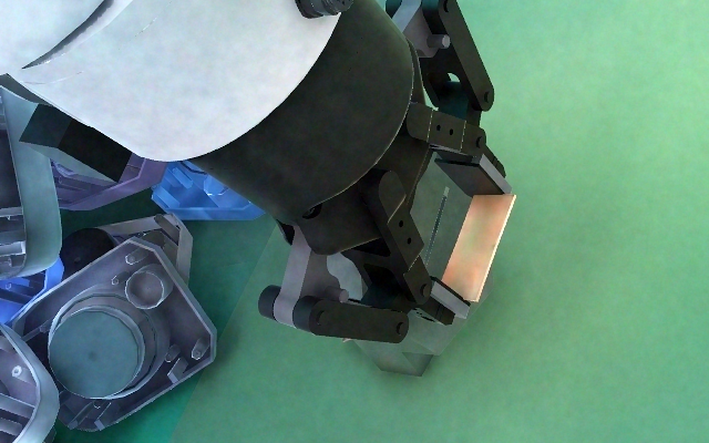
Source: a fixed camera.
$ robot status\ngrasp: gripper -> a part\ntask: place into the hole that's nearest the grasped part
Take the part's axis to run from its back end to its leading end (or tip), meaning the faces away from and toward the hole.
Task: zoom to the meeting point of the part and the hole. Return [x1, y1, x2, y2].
[370, 130, 550, 310]
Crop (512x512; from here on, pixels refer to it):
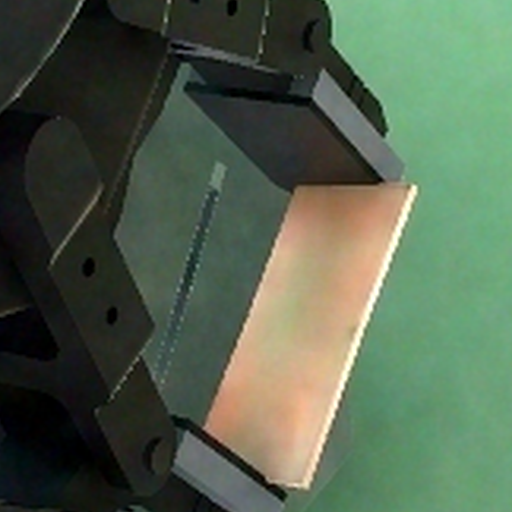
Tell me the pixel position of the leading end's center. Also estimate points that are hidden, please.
(245, 323)
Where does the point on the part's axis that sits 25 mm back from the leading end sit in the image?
(359, 327)
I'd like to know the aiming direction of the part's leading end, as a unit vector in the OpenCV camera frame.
[-0.58, 0.00, 0.82]
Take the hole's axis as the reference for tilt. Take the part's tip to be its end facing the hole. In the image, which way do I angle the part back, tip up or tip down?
Tip down
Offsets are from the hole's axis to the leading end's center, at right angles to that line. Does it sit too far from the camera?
No.
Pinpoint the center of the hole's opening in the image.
(174, 324)
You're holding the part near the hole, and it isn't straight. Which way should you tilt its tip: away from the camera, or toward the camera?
toward
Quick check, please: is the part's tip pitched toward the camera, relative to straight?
No
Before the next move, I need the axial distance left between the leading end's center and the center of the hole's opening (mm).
19.0 mm
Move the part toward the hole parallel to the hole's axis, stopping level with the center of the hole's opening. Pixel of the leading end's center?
(157, 327)
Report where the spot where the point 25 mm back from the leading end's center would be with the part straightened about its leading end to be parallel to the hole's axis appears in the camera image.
(372, 318)
